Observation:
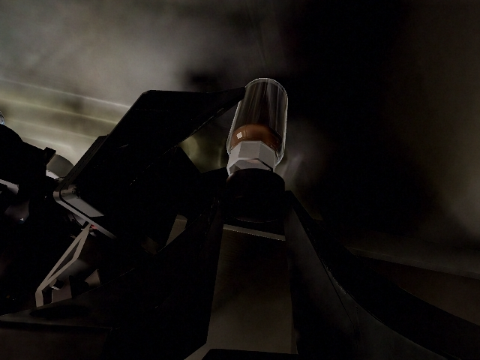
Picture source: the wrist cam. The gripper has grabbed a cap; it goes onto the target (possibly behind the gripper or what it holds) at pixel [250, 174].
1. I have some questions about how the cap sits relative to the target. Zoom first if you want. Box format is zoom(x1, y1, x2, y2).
zoom(210, 100, 320, 210)
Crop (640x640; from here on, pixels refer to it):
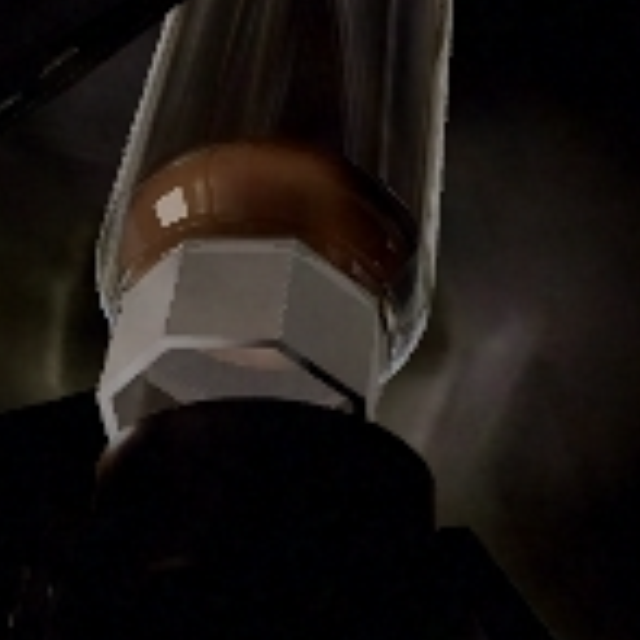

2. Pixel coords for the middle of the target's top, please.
(235, 436)

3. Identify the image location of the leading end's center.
(264, 488)

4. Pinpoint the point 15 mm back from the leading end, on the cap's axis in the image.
(255, 614)

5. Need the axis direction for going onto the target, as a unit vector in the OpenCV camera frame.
[0.17, -0.76, 0.63]

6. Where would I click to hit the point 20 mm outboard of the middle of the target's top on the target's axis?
(208, 584)

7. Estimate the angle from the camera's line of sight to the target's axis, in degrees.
49°

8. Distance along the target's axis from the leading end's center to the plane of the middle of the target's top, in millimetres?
4.5 mm

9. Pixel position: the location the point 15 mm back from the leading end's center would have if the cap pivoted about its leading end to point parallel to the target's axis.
(246, 602)

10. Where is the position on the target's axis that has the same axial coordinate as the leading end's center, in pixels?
(229, 467)

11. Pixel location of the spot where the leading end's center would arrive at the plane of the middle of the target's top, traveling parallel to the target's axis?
(269, 457)

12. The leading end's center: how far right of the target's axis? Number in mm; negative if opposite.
4.1

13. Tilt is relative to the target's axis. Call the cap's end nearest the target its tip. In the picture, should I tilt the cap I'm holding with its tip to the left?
No

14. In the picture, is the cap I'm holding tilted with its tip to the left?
Yes

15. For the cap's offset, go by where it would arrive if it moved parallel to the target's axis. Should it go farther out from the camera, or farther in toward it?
Farther in toward the camera, 2.6 mm.

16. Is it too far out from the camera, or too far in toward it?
Too far out from the camera, 2.6 mm.

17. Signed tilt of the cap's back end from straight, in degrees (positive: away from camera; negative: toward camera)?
+9°

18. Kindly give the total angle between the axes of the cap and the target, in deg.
10°
